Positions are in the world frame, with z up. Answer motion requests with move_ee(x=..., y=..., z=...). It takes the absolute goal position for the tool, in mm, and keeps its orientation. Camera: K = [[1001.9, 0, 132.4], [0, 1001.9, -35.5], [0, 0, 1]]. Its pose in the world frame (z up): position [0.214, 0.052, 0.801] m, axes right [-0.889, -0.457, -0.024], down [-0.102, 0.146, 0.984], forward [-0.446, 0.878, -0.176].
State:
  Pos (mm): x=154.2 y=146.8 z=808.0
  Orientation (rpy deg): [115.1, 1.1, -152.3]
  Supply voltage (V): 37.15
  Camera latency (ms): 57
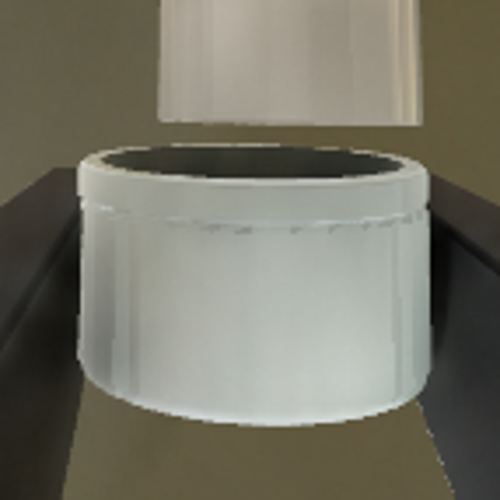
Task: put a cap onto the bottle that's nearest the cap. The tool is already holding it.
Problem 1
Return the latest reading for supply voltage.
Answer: 37.15 V
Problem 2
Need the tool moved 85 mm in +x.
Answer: move_ee(x=239.2, y=146.8, z=808.0)
